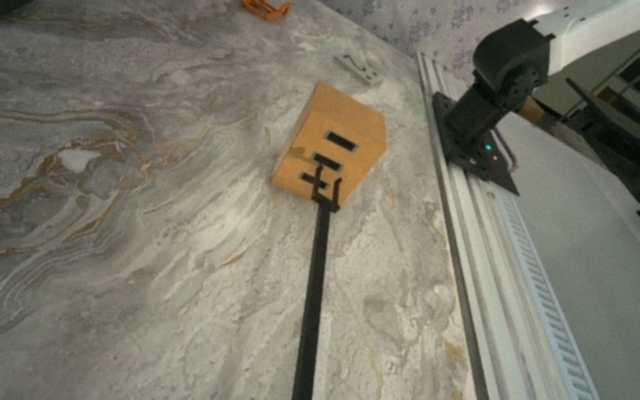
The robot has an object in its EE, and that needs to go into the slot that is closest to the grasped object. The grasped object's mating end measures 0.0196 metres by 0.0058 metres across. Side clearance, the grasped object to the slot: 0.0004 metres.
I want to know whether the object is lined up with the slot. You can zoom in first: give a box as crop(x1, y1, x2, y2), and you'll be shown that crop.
crop(280, 140, 400, 260)
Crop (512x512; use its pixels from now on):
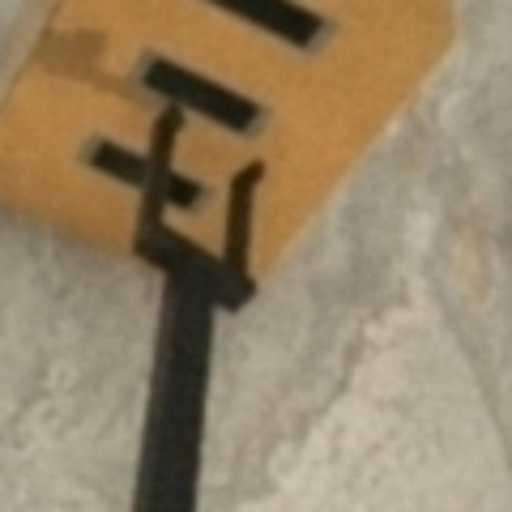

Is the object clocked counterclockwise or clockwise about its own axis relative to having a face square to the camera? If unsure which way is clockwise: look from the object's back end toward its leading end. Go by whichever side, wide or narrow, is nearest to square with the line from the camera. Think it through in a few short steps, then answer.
Across its leading end, its midline runs from (162, 109) to (255, 171)
Square to the camera, that would run from (151, 134) to (267, 147)
So it's rolled about 32° clockwise
So: Clockwise

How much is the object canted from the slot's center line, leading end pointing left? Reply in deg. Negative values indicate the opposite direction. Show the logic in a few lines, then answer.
Leading end at (209, 141)
50 mm back along its center line: (185, 348)
If it were straight, that would be at (180, 355)
The difference has a component of 3.4 px right
At about 7.04 px/mm, that's 3.4 / 7.04 = 0.5 mm
Its back end leans asin(0.5 / 50) = 1° that way, so its leading end points left
So: 1

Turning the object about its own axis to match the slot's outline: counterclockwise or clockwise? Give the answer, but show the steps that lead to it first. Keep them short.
Across its leading end, its midline runs from (162, 109) to (255, 171)
Matched to the slot, that would run from (157, 115) to (260, 165)
So it's rolled about 9° clockwise
So: Counterclockwise

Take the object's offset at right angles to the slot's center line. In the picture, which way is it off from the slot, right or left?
right

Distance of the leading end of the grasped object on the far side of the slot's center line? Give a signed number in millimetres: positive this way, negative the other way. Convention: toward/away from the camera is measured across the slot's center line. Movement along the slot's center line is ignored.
0.9

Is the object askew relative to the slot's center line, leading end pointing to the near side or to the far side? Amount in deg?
2 deg to the far side

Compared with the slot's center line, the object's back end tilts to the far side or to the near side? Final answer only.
Near side

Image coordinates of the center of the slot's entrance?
(200, 95)

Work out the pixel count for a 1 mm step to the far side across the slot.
4.7

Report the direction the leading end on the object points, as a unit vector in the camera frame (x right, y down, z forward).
[0.09, -0.65, 0.76]

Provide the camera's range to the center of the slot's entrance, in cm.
26.1 cm

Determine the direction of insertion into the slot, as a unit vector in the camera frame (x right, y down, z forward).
[0.10, -0.67, 0.74]

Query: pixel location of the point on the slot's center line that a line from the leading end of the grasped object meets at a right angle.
(195, 134)

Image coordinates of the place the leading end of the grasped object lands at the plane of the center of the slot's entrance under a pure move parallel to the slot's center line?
(214, 101)
